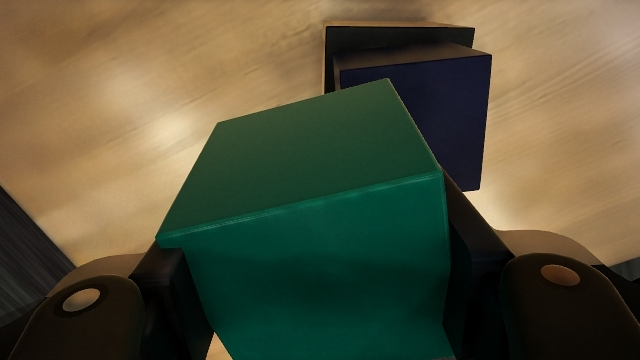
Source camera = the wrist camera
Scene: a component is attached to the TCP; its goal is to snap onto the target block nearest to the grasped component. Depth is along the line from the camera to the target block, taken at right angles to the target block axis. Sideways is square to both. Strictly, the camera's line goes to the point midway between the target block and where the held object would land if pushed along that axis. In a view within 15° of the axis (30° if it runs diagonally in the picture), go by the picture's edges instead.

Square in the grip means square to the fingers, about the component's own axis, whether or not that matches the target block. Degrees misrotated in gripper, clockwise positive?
-11°
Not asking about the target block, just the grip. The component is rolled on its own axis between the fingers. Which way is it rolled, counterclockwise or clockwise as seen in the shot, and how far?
Counterclockwise, 11°
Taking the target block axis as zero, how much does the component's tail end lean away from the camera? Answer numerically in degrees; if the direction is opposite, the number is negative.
+6
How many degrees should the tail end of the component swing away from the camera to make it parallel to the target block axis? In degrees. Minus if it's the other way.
-6
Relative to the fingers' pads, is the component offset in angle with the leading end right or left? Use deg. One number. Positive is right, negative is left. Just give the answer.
0
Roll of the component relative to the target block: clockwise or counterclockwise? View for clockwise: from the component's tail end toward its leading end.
Counterclockwise
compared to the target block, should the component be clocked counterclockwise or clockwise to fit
clockwise
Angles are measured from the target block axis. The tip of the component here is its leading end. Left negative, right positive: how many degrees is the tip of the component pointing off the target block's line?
3°
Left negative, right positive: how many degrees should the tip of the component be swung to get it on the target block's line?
-3°
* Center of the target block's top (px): (415, 135)
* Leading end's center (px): (324, 175)
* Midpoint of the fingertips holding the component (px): (321, 203)
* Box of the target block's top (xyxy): [338, 53, 494, 204]
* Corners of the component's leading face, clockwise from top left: (215, 122), (391, 75), (415, 220), (272, 250)
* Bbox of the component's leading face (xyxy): [215, 75, 415, 250]
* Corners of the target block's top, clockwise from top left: (338, 69), (494, 53), (481, 191), (348, 204)
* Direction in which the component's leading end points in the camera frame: [-0.02, -0.53, 0.85]
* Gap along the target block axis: 29.3 mm
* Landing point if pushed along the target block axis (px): (321, 140)
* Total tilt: 7°
